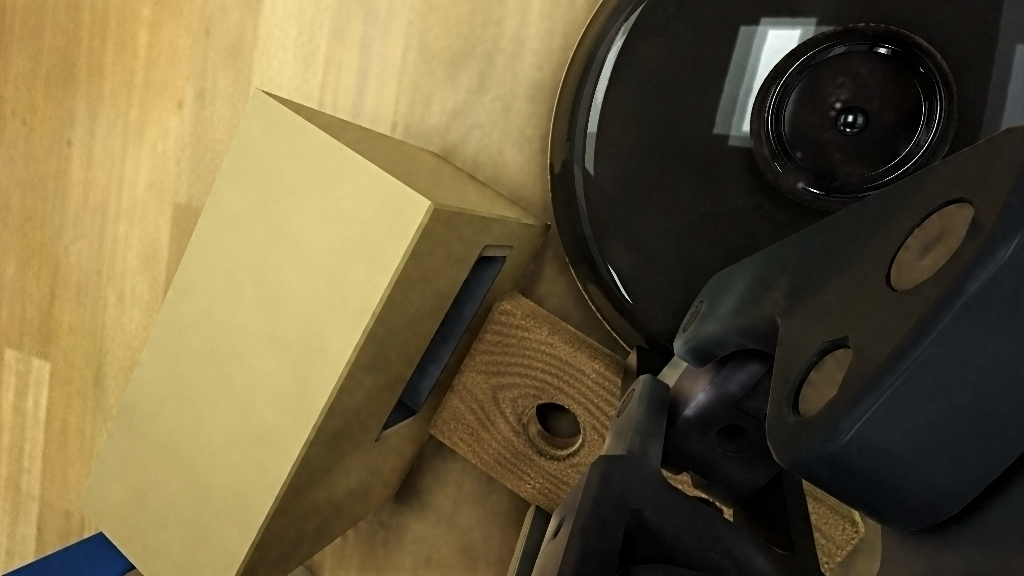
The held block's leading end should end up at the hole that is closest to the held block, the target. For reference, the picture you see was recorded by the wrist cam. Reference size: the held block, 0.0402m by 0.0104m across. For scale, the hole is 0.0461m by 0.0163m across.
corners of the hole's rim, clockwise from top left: (480, 255), (507, 255), (416, 414), (380, 432)
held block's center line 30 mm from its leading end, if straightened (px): (569, 434)
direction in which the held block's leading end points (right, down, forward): [-0.84, -0.52, 0.17]
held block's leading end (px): (467, 360)
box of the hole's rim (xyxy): [380, 255, 507, 432]
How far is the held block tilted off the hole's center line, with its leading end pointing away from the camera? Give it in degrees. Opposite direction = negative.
-5
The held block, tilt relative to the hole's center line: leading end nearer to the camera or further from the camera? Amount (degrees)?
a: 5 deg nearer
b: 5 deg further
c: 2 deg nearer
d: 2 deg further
a
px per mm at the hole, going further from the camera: 1.3
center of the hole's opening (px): (445, 342)
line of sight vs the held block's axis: 81 deg
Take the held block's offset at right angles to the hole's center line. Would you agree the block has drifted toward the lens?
No
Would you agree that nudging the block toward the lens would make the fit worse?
No
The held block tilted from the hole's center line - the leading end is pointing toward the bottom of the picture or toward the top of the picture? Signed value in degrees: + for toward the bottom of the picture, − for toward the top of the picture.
3
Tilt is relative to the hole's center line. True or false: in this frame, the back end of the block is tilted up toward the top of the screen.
True
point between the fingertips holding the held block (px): (619, 451)
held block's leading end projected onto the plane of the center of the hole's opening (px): (455, 351)
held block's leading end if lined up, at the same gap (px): (458, 352)
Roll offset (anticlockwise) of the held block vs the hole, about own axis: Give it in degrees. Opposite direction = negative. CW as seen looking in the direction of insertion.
6
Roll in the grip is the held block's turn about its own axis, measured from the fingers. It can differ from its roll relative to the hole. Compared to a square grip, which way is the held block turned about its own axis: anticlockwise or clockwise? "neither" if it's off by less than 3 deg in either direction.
anticlockwise
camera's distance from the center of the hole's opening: 13.3 cm
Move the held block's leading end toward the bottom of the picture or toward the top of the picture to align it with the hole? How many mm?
0 mm
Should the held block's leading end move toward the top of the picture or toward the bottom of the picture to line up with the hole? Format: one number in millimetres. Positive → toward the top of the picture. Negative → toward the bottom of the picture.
0
